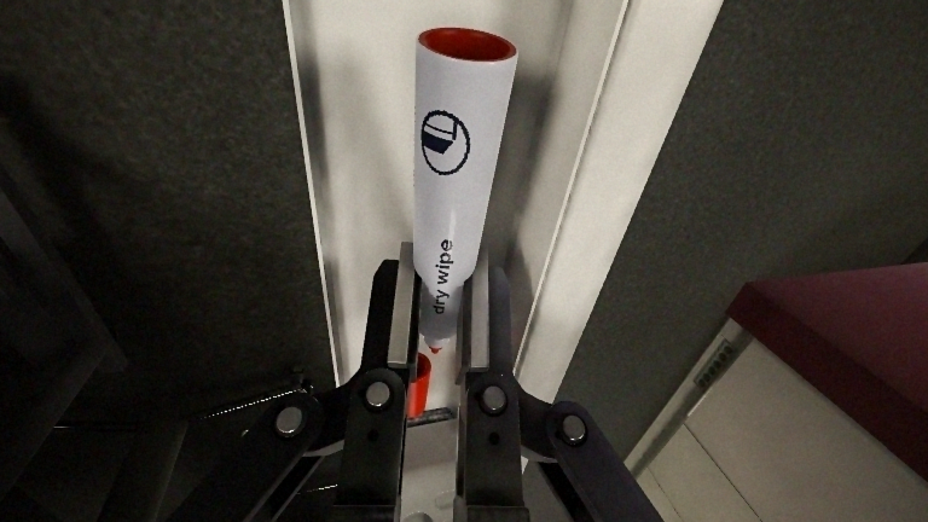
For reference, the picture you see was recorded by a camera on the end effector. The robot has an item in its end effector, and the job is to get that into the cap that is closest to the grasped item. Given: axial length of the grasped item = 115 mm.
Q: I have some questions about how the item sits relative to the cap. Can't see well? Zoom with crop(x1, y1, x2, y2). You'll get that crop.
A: crop(360, 270, 490, 400)
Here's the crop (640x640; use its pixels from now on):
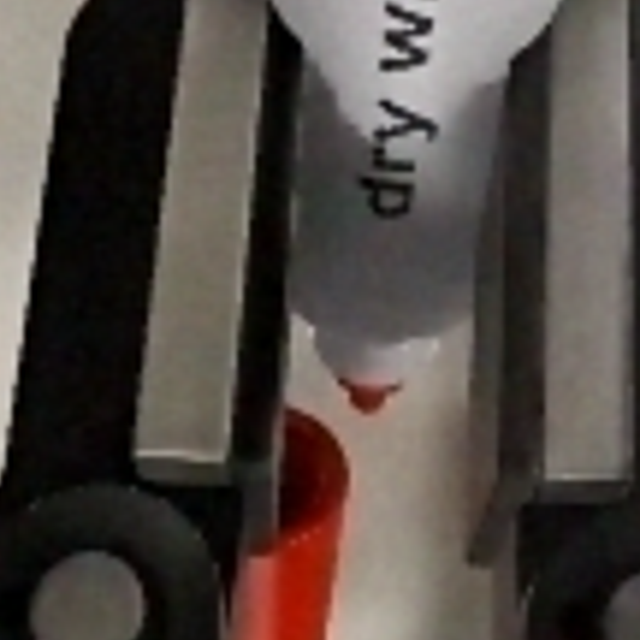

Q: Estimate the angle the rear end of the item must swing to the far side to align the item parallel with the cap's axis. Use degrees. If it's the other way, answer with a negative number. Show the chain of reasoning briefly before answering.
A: If it were straight, the item would be seen about 41° from end-on
It's seen about 28° from end-on
Its rear end leans 41 - 28 = 13° to the near side, so its leading end points to the far side
So: +13

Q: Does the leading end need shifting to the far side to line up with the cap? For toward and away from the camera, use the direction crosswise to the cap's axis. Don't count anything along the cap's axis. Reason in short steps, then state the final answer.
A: Leading end at (366, 409), cap at (256, 470)
Gap along the axis ≈ 7.1 mm
Pushed straight in, it lands at (362, 464)
Its miss has a component of 8.9 px to the far side
Scale that way ≈ 9.42 px/mm
Offset = 8.9 / 9.42 = 0.9 mm
So: no

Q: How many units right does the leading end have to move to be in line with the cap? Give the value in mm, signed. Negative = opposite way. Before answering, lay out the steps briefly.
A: Leading end at (366, 409), cap at (256, 470)
Gap along the axis ≈ 7.1 mm
Pushed straight in, it lands at (362, 464)
Its miss has a component of 105.6 px right
Scale that way ≈ 11.67 px/mm
Offset = 105.6 / 11.67 = 9.0 mm
So: -9.0

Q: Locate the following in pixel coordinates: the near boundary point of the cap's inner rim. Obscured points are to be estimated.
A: (251, 527)

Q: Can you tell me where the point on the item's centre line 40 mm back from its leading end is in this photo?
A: (397, 121)

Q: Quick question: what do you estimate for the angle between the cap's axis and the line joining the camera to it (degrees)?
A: 39°
